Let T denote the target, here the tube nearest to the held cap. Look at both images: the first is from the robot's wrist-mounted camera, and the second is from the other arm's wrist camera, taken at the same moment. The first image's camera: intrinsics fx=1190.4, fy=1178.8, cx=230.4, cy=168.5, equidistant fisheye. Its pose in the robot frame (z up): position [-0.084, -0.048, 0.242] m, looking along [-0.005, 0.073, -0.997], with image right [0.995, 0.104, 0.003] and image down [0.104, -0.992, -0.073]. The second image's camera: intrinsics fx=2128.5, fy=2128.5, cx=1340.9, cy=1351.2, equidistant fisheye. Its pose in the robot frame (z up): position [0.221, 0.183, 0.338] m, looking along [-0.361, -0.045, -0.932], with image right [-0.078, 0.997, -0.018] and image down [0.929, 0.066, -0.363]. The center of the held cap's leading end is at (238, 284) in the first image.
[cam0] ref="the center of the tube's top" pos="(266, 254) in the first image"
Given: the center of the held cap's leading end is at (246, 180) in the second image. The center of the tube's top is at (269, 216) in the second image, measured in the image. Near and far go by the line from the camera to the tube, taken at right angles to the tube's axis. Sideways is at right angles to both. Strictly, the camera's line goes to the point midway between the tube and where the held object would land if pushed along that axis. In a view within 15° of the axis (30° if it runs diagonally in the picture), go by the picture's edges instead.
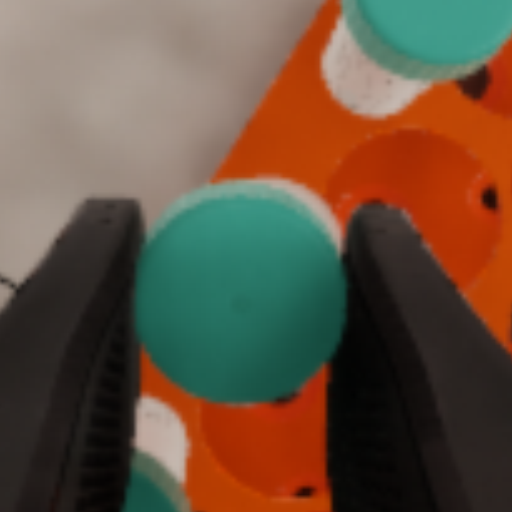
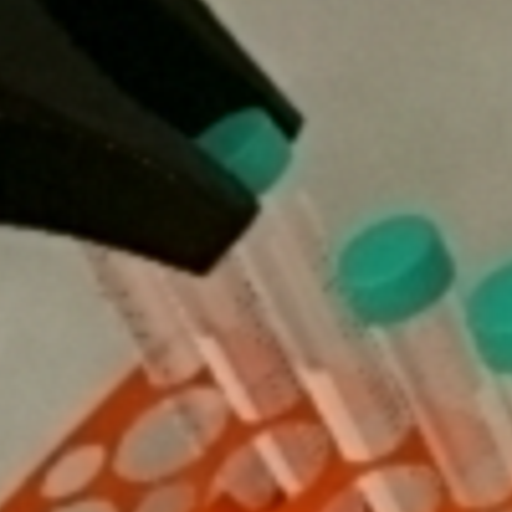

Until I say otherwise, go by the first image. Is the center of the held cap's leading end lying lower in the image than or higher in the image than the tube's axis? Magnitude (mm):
Lower, 3.0 mm
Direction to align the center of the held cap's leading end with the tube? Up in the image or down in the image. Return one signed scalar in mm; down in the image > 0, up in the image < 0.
-3.0
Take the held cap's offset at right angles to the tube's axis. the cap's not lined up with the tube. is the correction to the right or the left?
to the right
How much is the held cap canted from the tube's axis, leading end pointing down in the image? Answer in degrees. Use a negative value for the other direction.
-9
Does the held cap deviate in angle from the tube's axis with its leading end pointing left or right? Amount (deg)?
0°
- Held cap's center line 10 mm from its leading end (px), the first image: (239, 303)
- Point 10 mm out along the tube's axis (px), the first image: (270, 254)
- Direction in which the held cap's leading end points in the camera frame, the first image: [0.00, -0.08, 1.00]
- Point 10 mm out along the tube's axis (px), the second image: (250, 178)
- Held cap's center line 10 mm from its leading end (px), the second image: (220, 144)
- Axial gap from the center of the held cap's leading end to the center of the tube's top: 7.6 mm
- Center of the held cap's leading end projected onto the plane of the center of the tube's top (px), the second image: (260, 209)
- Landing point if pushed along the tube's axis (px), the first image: (237, 282)
